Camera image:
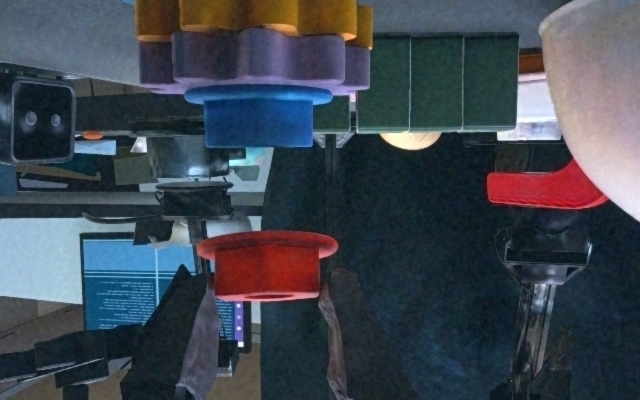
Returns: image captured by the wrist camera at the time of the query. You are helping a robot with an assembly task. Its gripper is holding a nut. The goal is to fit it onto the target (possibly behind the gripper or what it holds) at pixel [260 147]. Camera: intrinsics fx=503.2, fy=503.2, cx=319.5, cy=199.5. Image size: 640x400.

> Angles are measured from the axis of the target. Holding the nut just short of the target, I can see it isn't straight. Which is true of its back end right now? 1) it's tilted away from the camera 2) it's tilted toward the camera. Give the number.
2
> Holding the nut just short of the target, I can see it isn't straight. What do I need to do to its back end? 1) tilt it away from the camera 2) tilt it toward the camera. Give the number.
1
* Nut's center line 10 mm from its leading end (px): x=269, y=284
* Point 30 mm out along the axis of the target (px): x=263, y=270
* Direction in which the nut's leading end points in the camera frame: [-0.04, -0.96, 0.26]
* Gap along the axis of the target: 23.9 mm
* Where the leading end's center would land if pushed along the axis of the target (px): x=266, y=147
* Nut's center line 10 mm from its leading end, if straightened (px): x=269, y=283
